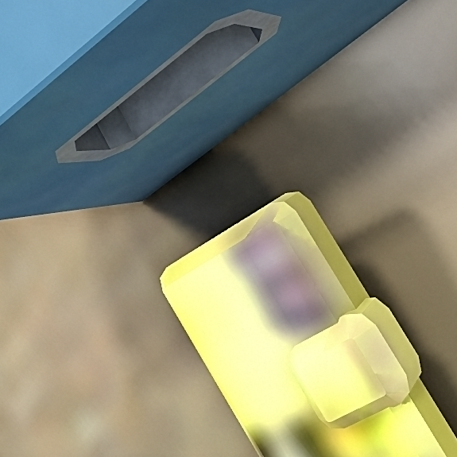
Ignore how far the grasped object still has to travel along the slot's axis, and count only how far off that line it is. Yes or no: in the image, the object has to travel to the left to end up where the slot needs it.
No

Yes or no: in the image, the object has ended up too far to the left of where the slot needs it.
Yes

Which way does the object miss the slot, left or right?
left

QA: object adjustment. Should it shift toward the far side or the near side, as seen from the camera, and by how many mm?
Near side, 11.4 mm

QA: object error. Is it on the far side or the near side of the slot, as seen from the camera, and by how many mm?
Far side, 11.4 mm

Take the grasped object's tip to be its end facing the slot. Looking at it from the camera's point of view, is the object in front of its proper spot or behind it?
behind

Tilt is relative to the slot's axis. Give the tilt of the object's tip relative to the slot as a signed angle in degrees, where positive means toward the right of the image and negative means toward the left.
-2°

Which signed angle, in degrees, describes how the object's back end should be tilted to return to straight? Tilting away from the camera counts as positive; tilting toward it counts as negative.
-11°
